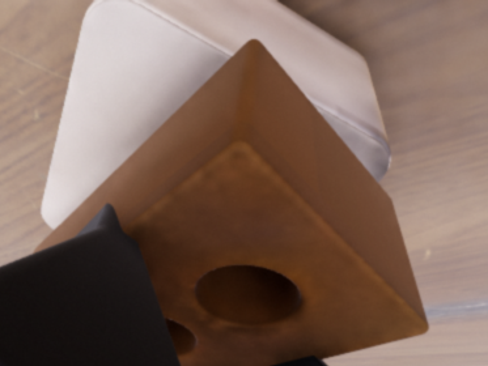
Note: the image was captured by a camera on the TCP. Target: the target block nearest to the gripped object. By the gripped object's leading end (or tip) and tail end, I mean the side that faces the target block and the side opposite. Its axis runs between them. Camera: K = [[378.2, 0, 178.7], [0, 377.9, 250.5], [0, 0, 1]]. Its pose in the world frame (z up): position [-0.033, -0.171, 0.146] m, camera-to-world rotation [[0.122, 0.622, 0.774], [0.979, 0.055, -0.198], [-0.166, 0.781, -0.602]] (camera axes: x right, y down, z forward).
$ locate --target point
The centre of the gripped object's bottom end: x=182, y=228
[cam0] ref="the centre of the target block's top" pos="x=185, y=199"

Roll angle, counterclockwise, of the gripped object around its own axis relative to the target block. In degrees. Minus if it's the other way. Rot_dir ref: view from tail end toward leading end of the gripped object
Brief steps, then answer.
Across its leading end, its midline runs from x=111, y=173 to x=240, y=274
Matched to the target block, that would run from x=99, y=190 to x=256, y=263
So it's rolled about 17° clockwise
Final answer: -17

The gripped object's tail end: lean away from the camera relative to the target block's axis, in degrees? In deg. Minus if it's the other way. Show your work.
Leading end at x=182, y=228
20 mm back along its center line: x=169, y=279
If it were straight, that would be at x=170, y=282
The difference has a component of 2.6 px toward the camera
At about 1.95 px/mm, that's 2.6 / 1.95 = 1.3 mm
Its tail end leans asin(1.3 / 20) = 4° that way, so its leading end points away from the camera
Final answer: -4

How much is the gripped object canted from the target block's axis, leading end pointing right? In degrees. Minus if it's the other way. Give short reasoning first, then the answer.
Leading end at x=182, y=228
20 mm back along its center line: x=169, y=279
If it were straight, that would be at x=170, y=282
The difference has a component of 1.6 px left
At about 3.65 px/mm, that's 1.6 / 3.65 = 0.4 mm
Its tail end leans asin(0.4 / 20) = 1° that way, so its leading end points right
Final answer: 1

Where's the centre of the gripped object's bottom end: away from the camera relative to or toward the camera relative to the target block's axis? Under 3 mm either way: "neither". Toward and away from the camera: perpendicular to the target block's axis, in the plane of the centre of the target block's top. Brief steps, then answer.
Leading end at x=182, y=228, target block at x=185, y=199
Gap along the axis ≈ 17.3 mm
Pushed straight on, it lands at x=190, y=190
Its miss has a component of 9.7 px toward the camera
Scale that way ≈ 2.12 px/mm
Offset = 9.7 / 2.12 = 4.6 mm
Final answer: Toward

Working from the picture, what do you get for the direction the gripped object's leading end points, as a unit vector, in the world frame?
[0.07, 0.00, -1.00]

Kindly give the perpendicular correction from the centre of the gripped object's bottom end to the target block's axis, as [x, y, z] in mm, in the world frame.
[4.2, -2.1, 0.0]

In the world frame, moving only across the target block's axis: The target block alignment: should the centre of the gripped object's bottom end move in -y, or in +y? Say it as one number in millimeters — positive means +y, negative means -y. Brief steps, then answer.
Move right ≈ -0.9 mm, along [0.26, 0.97, 0.00]
Move away from the camera ≈ 4.6 mm, along [0.97, -0.26, 0.00]
y: -0.9 × 0.97 + 4.6 × -0.26 = -2.1 mm
Final answer: -2.1

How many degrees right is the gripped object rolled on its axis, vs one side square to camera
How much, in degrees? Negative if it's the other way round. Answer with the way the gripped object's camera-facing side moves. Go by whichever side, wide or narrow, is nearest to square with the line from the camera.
33
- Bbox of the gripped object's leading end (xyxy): [34, 32, 394, 318]
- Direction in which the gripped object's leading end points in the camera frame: [0.18, -0.74, 0.65]
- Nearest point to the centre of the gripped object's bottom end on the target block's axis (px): x=177, y=237
